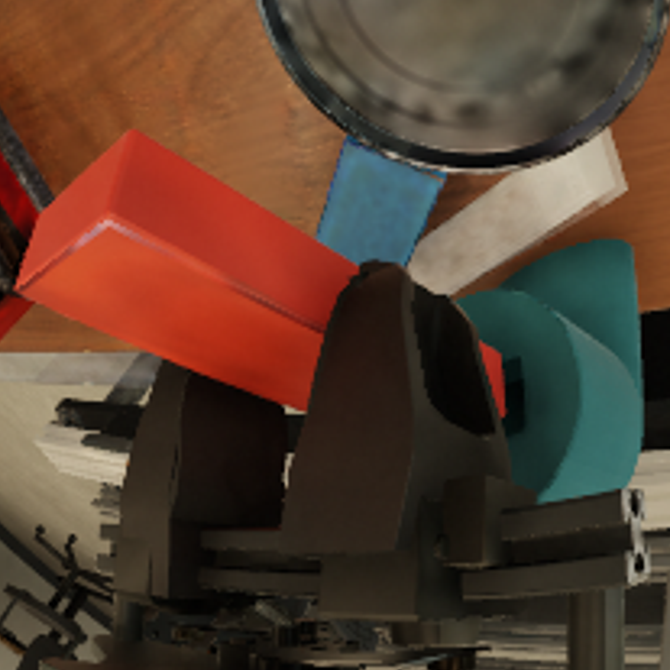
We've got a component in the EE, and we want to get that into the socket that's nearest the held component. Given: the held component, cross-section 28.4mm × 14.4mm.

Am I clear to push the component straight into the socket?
No. Swing the component's rear end 5° further from the camera, pivoting on its leading end. Then guide it straight in.
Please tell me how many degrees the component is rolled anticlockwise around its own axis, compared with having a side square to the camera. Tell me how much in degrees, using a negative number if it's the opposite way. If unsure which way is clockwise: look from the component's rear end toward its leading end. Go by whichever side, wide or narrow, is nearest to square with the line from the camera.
+33
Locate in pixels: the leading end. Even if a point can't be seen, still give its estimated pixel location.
(446, 401)
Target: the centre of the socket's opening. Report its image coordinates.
(464, 410)
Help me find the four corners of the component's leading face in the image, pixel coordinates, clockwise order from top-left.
(393, 385), (502, 352), (507, 418), (393, 445)
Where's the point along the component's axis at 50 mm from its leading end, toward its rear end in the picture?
(276, 321)
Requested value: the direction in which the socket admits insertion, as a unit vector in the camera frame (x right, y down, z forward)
[0.79, 0.44, 0.43]
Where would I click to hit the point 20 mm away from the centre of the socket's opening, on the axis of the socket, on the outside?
(406, 386)
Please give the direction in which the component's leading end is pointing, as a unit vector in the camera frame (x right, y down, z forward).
[0.74, 0.45, 0.50]
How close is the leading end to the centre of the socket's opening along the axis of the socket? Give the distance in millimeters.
6.8 mm
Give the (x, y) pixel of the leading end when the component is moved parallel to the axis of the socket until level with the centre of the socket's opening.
(465, 408)
